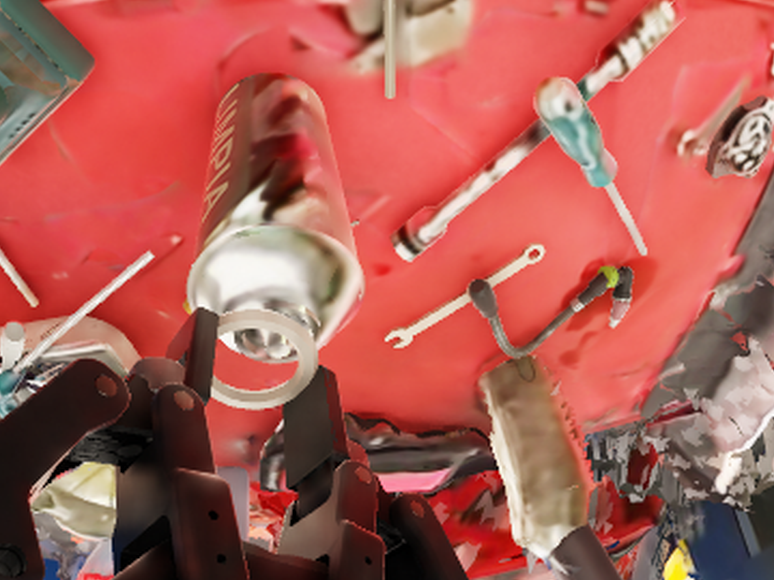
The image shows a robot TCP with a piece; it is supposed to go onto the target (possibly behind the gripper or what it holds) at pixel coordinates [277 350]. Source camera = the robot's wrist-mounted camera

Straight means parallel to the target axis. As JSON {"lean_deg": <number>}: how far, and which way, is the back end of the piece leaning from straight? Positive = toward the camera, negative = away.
{"lean_deg": 11}

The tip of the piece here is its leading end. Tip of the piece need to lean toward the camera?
Yes

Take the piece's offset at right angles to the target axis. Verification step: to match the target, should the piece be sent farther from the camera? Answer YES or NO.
YES
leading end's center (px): [253, 356]
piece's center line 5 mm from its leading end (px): [252, 366]
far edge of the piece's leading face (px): [254, 399]
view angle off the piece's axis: 42°
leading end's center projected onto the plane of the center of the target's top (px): [253, 342]
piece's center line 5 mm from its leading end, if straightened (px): [253, 368]
